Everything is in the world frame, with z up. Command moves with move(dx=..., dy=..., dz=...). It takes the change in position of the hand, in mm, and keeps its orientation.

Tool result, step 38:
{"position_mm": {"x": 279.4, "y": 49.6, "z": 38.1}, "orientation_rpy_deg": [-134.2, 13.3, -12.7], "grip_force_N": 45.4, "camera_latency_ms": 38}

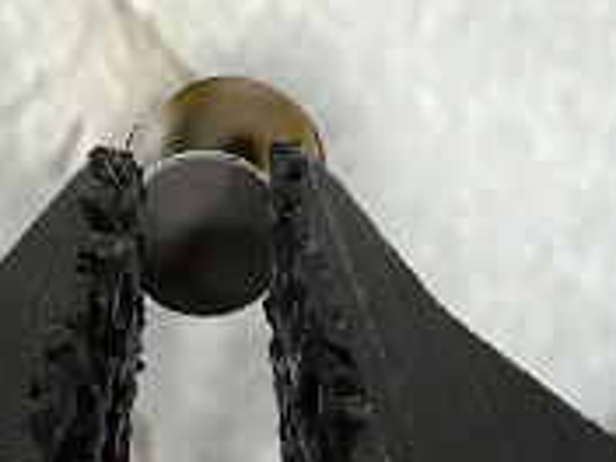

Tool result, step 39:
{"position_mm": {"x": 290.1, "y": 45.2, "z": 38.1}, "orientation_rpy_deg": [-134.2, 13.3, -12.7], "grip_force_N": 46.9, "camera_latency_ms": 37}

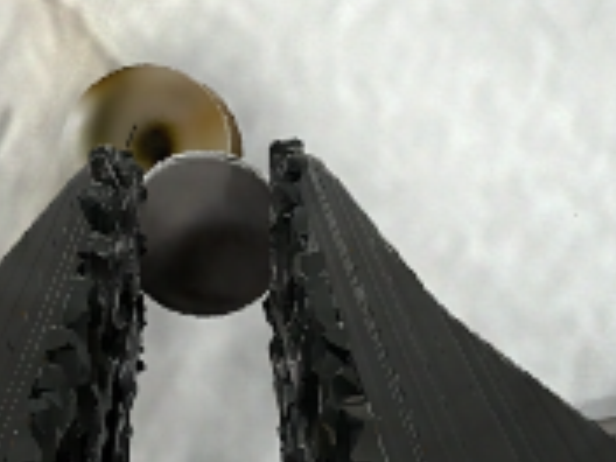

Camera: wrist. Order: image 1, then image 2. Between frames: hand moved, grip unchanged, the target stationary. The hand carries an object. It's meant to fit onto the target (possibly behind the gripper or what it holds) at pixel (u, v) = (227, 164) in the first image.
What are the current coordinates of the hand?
{"x": 290.1, "y": 45.2, "z": 38.1}
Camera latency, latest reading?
37 ms
